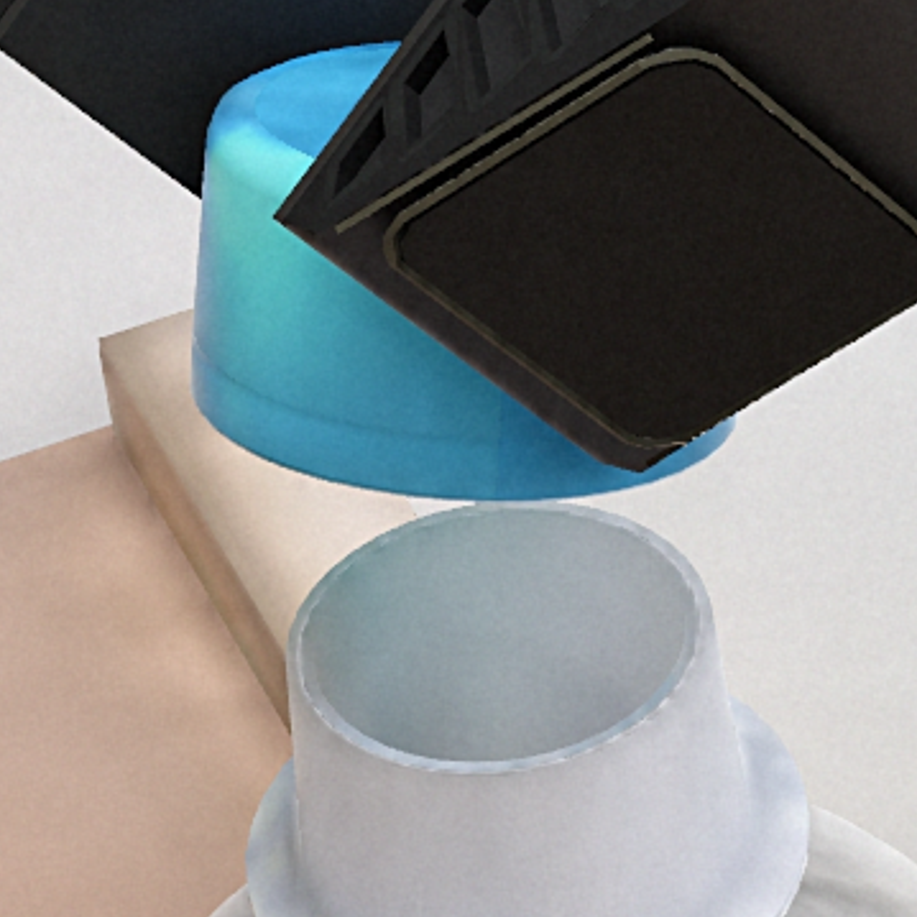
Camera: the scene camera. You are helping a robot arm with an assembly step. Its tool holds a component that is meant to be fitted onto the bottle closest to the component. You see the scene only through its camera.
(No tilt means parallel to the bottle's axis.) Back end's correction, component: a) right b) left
b

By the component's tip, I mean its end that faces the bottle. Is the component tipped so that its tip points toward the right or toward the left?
Its tip points toward the left.

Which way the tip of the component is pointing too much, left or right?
It points too much to the left.

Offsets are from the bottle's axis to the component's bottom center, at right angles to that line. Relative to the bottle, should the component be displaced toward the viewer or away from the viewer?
Toward the viewer

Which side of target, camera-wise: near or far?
Far.

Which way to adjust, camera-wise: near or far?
Near.

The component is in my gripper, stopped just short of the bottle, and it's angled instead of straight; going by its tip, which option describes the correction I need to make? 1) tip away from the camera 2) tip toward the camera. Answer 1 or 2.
1

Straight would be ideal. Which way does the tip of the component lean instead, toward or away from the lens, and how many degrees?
Toward the lens, 17°

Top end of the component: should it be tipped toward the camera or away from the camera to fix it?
toward
